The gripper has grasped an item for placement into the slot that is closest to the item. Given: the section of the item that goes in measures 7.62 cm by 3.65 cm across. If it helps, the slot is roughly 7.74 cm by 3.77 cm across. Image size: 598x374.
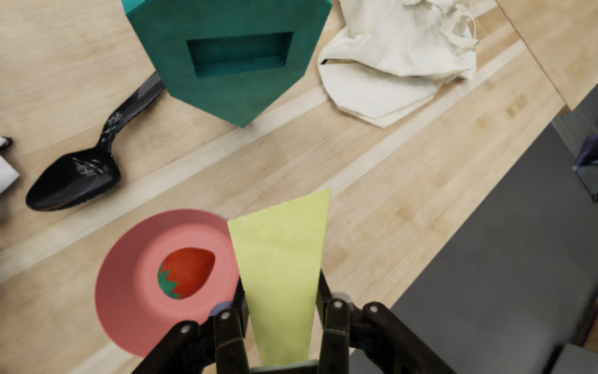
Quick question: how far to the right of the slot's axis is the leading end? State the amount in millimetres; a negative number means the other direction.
-10.8

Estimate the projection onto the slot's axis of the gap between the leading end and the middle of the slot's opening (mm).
121.7 mm

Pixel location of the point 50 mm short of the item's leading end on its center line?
(301, 269)

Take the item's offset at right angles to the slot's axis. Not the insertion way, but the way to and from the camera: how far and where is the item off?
7.6 mm too far from the camera

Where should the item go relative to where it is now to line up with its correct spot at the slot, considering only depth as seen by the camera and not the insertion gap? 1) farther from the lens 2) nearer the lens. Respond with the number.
2

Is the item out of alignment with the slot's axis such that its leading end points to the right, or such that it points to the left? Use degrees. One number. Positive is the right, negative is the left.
+1

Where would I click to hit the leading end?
(280, 205)

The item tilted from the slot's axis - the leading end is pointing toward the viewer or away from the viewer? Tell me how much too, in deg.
away, 3°

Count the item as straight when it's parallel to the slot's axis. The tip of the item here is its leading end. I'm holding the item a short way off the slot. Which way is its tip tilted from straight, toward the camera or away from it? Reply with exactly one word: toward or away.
away

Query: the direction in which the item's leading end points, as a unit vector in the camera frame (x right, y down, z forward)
[-0.32, -0.94, 0.13]

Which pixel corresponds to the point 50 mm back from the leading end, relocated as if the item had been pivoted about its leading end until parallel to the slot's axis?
(302, 268)

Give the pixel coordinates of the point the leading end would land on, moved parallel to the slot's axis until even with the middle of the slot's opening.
(233, 66)

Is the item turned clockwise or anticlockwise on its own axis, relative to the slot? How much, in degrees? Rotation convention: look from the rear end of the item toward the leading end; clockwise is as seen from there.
anticlockwise, 11°

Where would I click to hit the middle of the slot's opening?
(243, 55)

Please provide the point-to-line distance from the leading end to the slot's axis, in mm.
13.2 mm

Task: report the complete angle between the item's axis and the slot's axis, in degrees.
3°
